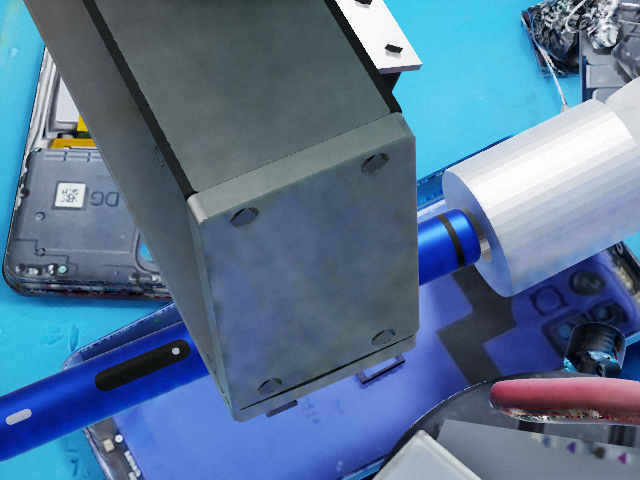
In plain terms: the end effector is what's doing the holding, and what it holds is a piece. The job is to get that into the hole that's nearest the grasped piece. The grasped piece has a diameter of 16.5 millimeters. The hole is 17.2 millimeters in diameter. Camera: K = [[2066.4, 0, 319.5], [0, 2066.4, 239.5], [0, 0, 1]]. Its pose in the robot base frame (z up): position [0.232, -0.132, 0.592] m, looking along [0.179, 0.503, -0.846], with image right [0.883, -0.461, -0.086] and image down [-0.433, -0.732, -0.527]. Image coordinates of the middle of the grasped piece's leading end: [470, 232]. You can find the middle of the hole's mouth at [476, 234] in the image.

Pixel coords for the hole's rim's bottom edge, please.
[490, 261]

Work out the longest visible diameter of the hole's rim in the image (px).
61 px

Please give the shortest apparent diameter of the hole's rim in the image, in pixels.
15 px

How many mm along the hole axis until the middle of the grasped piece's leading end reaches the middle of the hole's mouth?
3.2 mm

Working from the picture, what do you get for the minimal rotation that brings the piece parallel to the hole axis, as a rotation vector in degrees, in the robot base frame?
[0, -3, 3]

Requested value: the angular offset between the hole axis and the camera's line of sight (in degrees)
75.7°

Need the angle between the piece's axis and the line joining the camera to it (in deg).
74.9°

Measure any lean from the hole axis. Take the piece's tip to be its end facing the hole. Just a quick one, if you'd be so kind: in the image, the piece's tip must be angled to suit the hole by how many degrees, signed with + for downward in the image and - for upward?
-3.6°

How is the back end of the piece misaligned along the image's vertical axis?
Tilted up

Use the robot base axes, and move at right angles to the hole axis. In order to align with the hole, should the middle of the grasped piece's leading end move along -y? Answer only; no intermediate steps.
no

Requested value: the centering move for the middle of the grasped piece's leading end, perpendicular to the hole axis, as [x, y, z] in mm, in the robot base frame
[0.0, 2.8, -7.1]

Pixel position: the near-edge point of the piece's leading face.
[477, 229]

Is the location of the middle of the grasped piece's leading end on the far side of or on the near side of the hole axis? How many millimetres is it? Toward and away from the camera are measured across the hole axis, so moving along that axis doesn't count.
near side, 7.6 mm

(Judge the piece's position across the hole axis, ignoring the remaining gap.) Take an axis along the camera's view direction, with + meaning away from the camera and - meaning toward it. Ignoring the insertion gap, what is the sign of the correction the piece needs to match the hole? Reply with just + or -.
+

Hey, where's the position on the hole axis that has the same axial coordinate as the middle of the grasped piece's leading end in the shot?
[466, 239]

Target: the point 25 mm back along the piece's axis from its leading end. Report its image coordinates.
[389, 266]

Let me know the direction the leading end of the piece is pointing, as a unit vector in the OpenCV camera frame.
[0.91, -0.37, 0.19]

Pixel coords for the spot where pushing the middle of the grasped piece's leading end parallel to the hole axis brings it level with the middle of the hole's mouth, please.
[480, 227]

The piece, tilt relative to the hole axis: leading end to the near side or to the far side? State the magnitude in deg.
far side, 1.0°

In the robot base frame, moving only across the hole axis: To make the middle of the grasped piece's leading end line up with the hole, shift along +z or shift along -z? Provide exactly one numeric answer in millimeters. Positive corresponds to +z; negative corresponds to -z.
-7.1
